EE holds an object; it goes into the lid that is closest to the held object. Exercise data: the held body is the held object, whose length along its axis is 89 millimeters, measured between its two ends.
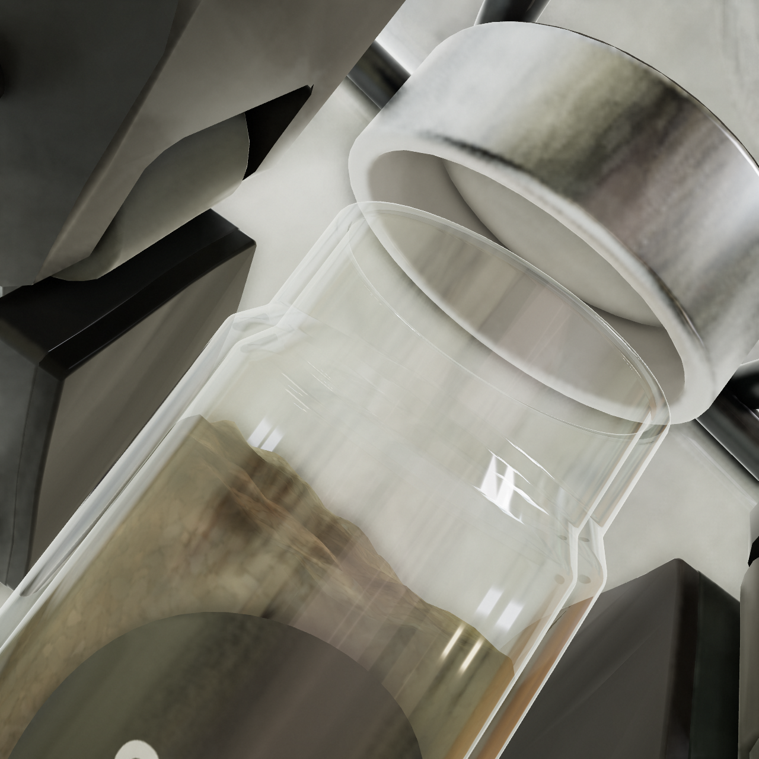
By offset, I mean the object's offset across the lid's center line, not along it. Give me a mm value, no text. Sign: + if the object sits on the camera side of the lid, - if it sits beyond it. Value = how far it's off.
2
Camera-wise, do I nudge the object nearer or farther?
farther
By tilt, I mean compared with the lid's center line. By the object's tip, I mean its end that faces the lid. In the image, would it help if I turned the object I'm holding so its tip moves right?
Yes
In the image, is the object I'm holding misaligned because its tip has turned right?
No
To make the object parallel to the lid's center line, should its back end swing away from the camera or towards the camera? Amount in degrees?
2° away
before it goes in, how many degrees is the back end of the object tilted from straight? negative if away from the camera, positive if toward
+2°
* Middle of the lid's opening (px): [507, 296]
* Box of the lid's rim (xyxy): [365, 154, 680, 412]
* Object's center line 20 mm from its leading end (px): [377, 493]
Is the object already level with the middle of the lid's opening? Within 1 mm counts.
No
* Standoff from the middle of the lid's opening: 5 mm
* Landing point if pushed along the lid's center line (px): [517, 297]
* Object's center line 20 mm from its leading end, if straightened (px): [367, 485]
